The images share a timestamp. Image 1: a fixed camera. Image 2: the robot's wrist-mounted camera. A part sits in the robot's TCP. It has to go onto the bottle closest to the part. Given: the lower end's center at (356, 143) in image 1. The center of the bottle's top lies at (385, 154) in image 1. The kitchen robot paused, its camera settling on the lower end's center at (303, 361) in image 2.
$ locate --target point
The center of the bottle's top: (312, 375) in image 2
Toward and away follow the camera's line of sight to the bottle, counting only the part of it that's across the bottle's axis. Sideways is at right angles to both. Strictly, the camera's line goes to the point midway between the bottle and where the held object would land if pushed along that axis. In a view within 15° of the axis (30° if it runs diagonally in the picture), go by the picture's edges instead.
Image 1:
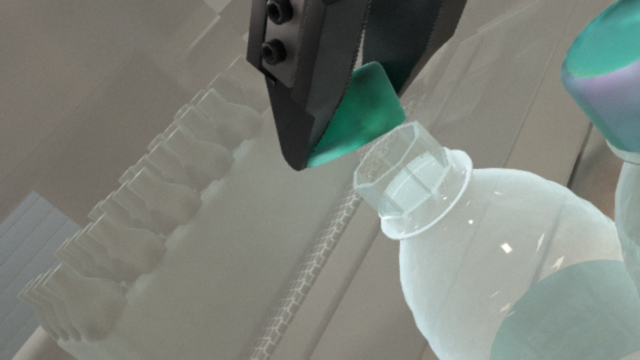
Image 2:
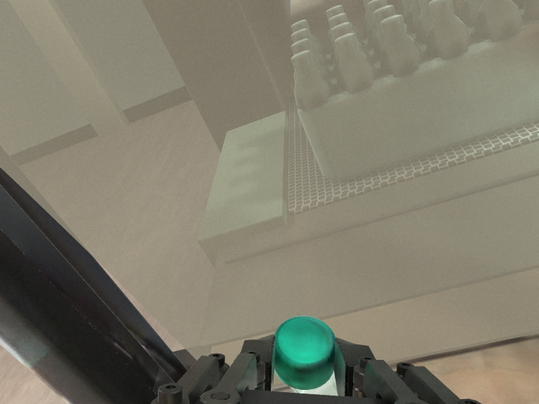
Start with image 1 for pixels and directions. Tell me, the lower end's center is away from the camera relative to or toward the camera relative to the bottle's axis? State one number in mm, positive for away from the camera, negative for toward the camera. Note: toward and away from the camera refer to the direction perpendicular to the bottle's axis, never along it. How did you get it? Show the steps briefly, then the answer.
Image 1: lower end at (356, 143), bottle at (385, 154)
Image 2: lower end at (303, 361), bottle at (312, 375)
Let g be the gap along the axis, d the offset away from image 1's camera, and s the offset downward in image 1
s ≈ 3.3 mm
In image 1 it looks 7.7 mm out along the axis: 0.94 g + 0.34 d = 7.7
In image 2 it looks -0.5 mm across the axis (right is positive): 0.87 d - 0.49 s = -0.5
Solving: g = 7.7 mm, d = 1.3 mm
=> 1.3

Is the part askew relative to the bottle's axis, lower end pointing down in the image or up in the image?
down

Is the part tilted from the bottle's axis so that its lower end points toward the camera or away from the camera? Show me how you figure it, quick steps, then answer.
If it were straight, the part would be seen about 73° from end-on
It's seen about 85° from end-on
Its rear end leans 85 - 73 = 12° away from the camera, so its lower end points toward the camera
=> toward
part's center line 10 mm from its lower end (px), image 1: (339, 110)
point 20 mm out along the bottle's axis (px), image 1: (334, 104)
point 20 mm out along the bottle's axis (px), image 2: (298, 351)
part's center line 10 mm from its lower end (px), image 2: (304, 349)
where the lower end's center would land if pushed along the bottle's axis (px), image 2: (308, 370)
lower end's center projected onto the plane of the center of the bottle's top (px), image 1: (375, 162)

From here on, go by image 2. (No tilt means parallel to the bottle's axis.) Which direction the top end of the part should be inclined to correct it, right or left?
It should be inclined to the left.

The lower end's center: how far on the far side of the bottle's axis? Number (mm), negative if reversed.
3.6

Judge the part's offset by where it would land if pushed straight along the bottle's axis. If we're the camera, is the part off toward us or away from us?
away from us
